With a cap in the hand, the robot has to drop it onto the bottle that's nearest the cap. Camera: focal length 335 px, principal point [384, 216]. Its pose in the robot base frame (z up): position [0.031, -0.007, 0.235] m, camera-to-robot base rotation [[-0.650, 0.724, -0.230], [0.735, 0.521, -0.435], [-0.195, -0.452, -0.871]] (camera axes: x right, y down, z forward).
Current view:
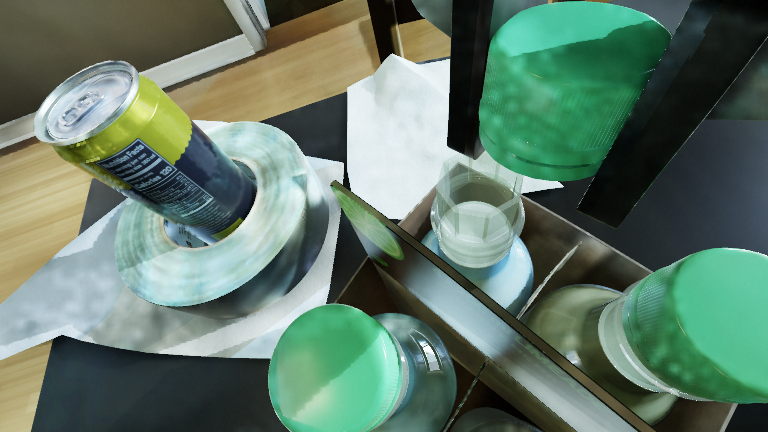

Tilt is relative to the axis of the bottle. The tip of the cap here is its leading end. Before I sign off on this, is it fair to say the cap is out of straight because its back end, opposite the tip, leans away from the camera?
Yes

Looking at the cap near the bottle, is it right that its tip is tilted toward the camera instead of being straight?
Yes

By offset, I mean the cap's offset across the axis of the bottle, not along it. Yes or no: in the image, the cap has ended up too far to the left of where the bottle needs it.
No

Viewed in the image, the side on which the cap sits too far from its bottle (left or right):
Right

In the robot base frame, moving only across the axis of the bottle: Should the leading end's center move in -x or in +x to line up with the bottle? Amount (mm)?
6.7 mm +x

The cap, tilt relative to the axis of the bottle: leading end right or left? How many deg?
1° left

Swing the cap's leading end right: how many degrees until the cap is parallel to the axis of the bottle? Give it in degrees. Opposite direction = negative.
1

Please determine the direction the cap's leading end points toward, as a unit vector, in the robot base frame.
[0.17, 0.05, -0.98]

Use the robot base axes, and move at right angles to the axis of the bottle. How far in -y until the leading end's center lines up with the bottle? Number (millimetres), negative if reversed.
9.4

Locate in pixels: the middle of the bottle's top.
[479, 180]

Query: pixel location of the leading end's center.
[546, 133]

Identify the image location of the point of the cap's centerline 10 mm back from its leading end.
[562, 86]

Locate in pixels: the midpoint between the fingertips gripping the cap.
[544, 158]

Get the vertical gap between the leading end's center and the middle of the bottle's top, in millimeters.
16.0

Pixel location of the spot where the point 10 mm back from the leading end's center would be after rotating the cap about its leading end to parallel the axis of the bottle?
[560, 93]

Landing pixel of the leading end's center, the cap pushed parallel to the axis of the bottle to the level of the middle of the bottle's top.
[530, 179]

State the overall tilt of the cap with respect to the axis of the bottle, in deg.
10
